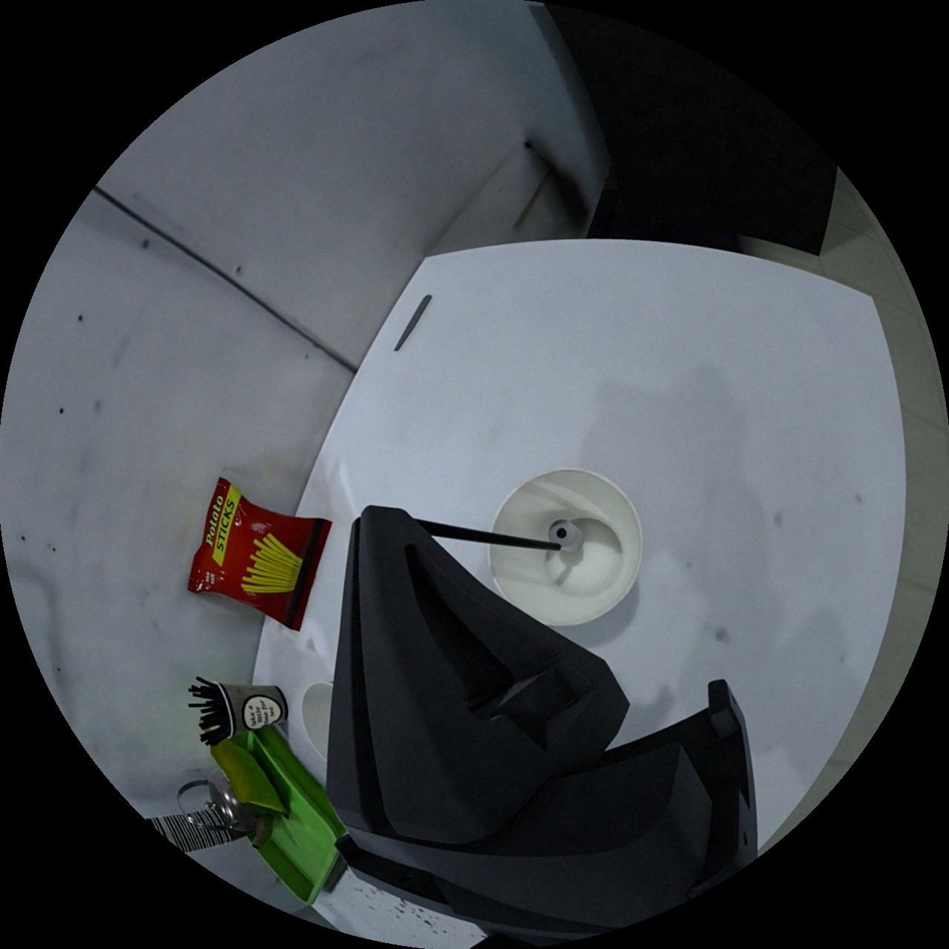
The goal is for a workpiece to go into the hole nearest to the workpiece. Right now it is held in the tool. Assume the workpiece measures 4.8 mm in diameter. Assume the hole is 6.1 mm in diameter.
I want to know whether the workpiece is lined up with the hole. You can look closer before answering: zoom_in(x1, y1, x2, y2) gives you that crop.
zoom_in(500, 500, 600, 600)
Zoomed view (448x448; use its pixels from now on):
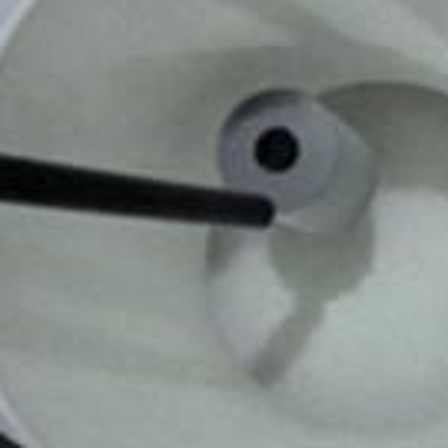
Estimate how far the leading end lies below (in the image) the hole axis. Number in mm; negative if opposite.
8.3
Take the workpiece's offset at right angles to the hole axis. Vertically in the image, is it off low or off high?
Low
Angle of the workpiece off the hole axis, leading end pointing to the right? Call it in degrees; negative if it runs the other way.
12.2
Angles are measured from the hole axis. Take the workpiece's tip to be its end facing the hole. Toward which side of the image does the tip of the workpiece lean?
Right
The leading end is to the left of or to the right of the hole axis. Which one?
left
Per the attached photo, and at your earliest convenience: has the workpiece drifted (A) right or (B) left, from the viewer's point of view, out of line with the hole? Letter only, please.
B
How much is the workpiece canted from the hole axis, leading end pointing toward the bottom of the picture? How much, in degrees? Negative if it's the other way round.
-0.9
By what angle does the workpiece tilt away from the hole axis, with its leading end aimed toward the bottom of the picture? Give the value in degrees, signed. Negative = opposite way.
-0.9
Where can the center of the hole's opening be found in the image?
(276, 150)
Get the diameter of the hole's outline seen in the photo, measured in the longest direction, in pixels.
48 px
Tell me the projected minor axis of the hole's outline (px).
45 px
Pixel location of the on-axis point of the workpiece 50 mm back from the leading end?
(42, 184)
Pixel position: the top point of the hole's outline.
(275, 126)
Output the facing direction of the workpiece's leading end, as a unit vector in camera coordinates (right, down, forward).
[0.63, 0.24, 0.74]
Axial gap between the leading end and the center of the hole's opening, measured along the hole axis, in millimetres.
Hard to tell when looking along the axis: about 0 to 14 mm. A side view would settle it.
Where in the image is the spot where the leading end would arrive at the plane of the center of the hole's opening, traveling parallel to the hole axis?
(265, 215)
